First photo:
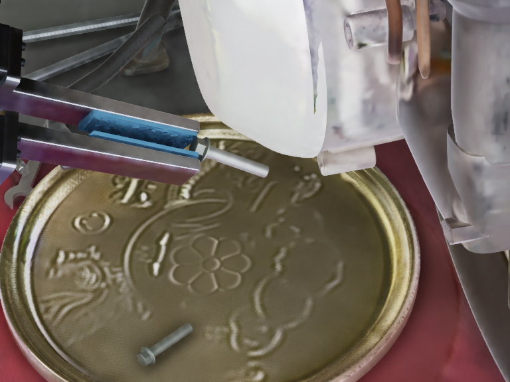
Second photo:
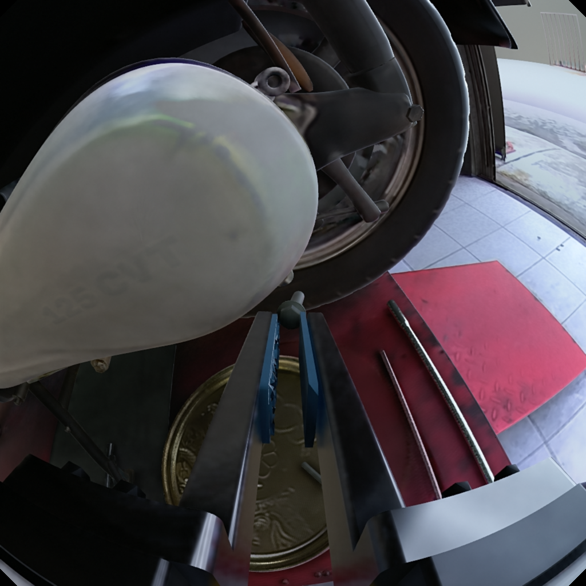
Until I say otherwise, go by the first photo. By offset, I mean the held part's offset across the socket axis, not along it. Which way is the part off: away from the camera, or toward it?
toward
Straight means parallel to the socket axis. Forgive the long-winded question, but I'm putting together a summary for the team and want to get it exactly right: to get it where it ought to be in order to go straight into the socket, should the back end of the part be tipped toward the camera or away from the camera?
Away
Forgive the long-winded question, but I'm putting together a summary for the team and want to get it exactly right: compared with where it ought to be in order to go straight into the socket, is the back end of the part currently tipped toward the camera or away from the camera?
Toward
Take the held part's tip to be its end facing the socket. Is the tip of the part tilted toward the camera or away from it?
away
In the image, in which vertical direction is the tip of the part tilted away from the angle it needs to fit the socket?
Down
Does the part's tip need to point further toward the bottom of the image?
No
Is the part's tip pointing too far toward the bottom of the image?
Yes
